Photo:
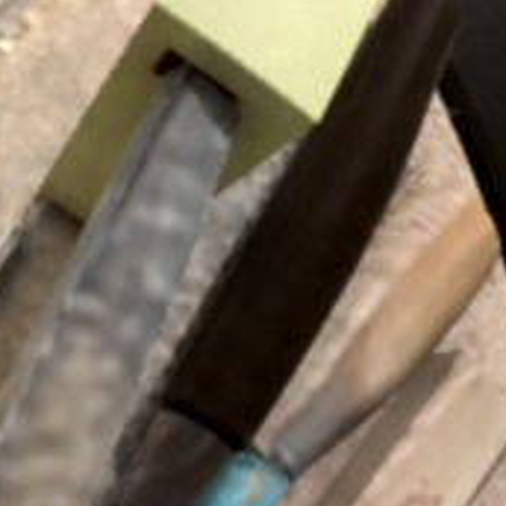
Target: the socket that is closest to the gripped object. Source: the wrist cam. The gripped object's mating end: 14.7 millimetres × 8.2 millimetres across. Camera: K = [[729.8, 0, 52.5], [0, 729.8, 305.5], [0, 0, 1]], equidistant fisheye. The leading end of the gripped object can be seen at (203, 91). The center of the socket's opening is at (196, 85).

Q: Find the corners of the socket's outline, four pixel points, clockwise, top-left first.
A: (169, 47), (243, 101), (221, 121), (151, 71)
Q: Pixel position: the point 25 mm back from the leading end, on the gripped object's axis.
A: (154, 205)
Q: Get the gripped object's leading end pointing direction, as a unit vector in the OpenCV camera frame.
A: [0.41, -0.86, 0.31]
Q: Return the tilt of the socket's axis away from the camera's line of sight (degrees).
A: 54
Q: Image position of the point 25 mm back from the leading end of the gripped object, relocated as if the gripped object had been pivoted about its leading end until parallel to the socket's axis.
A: (135, 199)
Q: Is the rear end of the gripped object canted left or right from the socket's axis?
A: right
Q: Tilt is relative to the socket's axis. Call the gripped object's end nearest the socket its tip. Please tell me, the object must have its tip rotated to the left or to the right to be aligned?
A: To the right.
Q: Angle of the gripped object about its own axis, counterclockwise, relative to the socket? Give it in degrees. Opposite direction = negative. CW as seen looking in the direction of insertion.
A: -15
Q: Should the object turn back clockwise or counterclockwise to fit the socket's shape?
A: counterclockwise
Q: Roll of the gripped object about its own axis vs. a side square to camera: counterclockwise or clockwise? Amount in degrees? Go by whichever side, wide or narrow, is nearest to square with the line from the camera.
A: 27 deg clockwise
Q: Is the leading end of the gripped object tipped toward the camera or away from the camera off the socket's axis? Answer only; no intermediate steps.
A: away
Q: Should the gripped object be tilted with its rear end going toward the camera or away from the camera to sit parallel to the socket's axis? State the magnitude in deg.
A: 3 deg away
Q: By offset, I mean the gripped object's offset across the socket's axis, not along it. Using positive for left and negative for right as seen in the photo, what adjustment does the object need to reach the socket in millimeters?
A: +2 mm
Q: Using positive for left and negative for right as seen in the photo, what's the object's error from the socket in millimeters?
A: -2 mm
